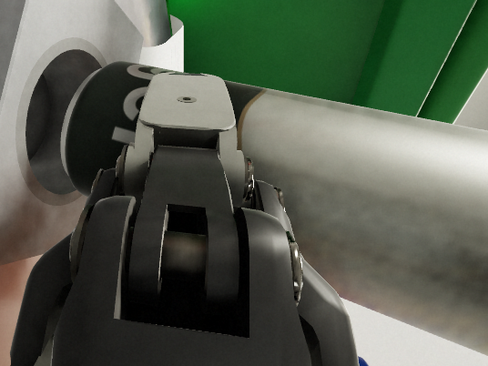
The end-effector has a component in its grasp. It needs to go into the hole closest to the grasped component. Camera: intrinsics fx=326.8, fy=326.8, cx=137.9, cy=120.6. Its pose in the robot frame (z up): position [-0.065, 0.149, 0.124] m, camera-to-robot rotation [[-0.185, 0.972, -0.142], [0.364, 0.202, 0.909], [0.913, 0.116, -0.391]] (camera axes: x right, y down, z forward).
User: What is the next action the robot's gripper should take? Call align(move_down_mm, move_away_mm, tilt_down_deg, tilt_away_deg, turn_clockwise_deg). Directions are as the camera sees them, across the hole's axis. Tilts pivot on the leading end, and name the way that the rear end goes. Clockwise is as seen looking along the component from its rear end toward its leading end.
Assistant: align(0.0, -3.0, -7, 0, 0)
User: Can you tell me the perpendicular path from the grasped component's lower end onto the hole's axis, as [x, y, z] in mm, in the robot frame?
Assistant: [0.4, -3.0, 0.0]
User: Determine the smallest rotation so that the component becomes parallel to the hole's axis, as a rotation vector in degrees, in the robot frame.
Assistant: [1, -7, 0]
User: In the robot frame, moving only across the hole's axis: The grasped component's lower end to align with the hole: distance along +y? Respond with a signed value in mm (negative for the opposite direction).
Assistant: -3.0
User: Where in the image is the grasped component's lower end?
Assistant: (95, 125)
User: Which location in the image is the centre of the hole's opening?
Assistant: (76, 122)
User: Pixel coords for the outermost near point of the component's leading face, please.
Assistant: (60, 120)
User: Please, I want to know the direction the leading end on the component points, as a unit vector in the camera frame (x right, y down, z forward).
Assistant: [-0.89, -0.24, 0.39]
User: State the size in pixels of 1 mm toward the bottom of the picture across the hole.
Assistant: 2.4
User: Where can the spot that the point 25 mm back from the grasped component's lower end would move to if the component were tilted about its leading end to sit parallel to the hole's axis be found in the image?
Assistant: (150, 132)
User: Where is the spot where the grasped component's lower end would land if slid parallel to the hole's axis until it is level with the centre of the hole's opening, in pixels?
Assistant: (80, 123)
